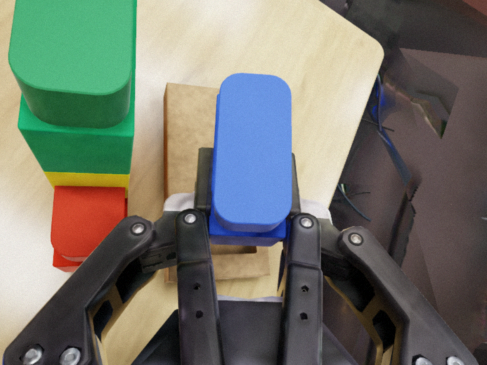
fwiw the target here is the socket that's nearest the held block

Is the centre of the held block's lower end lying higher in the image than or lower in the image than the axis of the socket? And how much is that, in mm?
Higher, 0.3 mm
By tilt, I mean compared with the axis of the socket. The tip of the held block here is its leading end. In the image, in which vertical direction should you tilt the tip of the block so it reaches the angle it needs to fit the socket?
Down
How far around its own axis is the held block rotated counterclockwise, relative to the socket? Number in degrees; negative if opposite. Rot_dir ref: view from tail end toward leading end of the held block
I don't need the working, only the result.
-5.6
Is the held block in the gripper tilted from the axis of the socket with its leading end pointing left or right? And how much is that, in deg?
Right, 14.8°
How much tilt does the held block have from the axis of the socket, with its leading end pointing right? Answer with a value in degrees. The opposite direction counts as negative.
14.8
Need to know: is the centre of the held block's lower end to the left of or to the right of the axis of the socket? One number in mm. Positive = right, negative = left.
0.5
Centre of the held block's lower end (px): [243, 185]
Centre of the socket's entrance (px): [227, 199]
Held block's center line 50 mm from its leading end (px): [252, 151]
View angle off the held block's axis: 15.6°
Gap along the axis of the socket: 29.8 mm
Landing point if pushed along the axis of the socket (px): [227, 199]
